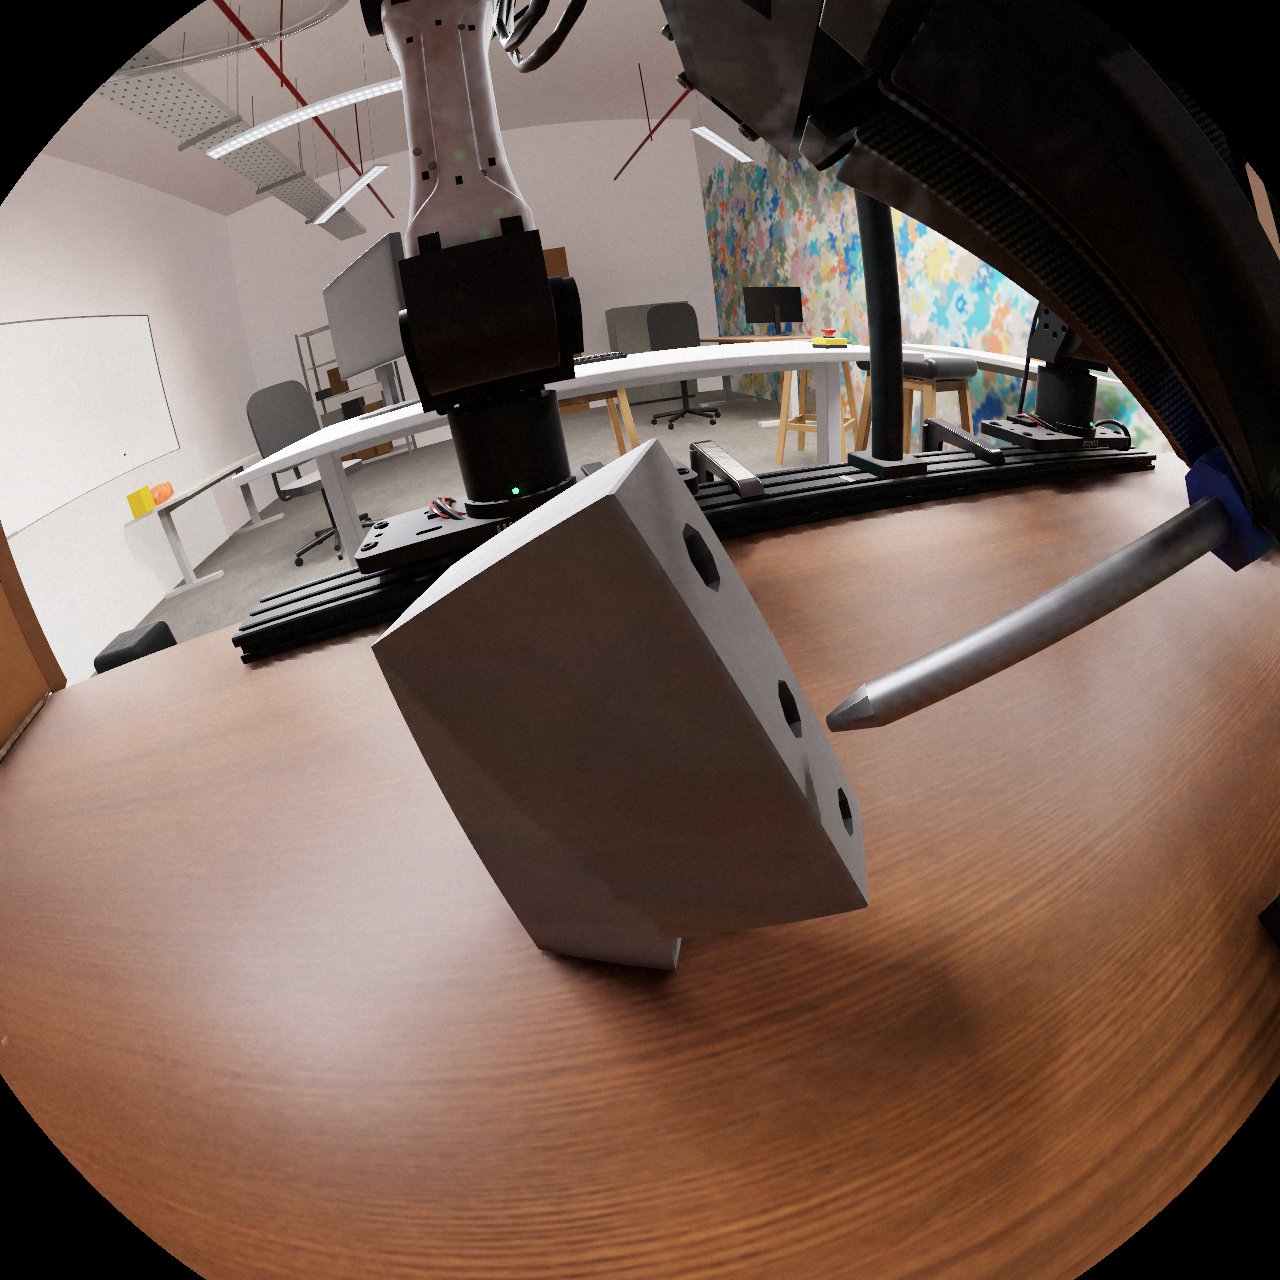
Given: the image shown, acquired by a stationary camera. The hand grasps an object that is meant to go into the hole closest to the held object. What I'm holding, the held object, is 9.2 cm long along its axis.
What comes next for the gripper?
Swing the object's rear end 4 degrees toward the bottom of the picture and 4 degrees away from the viewer, pivoting on its leading end. Move the object 4 mm toward the top of the picture. Then push it straight in.
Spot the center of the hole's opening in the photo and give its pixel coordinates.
(790, 708)
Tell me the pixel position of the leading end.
(828, 724)
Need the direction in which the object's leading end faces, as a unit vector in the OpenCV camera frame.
[-0.76, 0.43, 0.48]
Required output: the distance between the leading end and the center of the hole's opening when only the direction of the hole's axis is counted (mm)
5
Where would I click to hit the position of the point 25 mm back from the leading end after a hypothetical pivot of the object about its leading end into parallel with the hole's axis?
(989, 665)
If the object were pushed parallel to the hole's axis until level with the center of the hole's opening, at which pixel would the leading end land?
(799, 734)
